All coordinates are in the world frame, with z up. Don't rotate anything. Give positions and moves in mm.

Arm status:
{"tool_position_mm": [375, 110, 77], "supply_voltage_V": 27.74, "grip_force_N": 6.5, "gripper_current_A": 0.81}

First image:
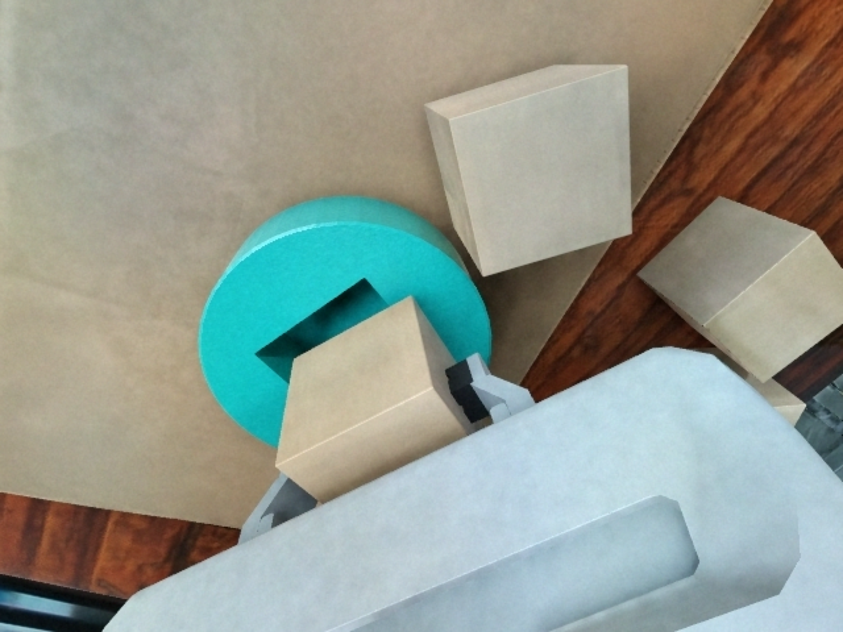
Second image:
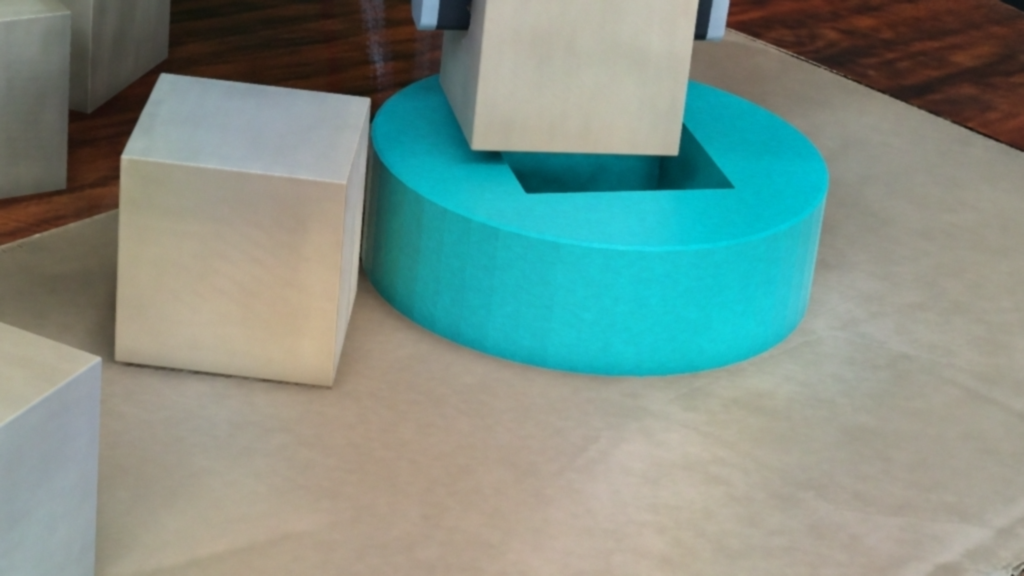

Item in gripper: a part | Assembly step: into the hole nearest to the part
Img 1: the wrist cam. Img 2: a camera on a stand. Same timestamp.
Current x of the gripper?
375 mm
